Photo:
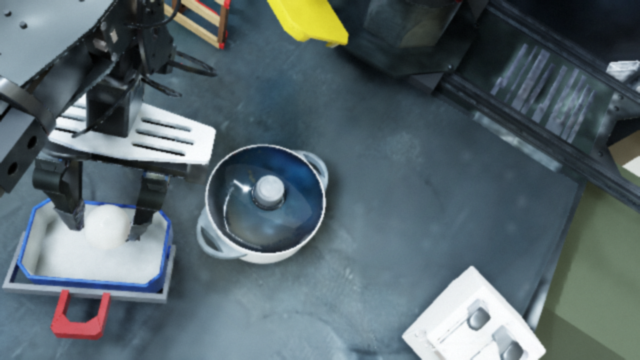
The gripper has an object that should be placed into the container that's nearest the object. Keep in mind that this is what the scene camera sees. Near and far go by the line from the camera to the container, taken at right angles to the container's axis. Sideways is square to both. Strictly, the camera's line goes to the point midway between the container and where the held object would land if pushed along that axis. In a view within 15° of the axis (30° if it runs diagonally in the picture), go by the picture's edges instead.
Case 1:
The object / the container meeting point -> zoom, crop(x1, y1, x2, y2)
crop(0, 50, 310, 360)
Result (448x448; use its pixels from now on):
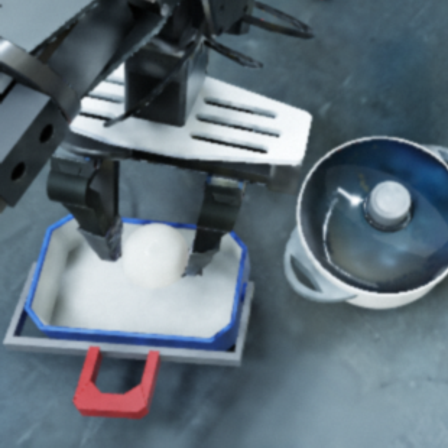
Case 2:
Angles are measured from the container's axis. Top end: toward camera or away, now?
away
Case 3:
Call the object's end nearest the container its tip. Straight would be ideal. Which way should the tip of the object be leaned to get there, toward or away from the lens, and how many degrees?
Away from the lens, 12°
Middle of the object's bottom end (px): (155, 263)
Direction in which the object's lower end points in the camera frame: [-0.28, 0.65, 0.70]
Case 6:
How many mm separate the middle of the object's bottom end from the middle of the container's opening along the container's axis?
Can't tell exactly at this size: probably 1 to 54 mm. A closer look would settle it.
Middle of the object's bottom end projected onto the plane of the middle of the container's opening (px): (159, 270)
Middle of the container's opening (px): (140, 276)
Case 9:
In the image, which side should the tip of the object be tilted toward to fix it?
Right
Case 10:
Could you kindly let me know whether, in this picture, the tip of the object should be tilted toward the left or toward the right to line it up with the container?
The tip should be tilted toward the right.
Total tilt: 18°
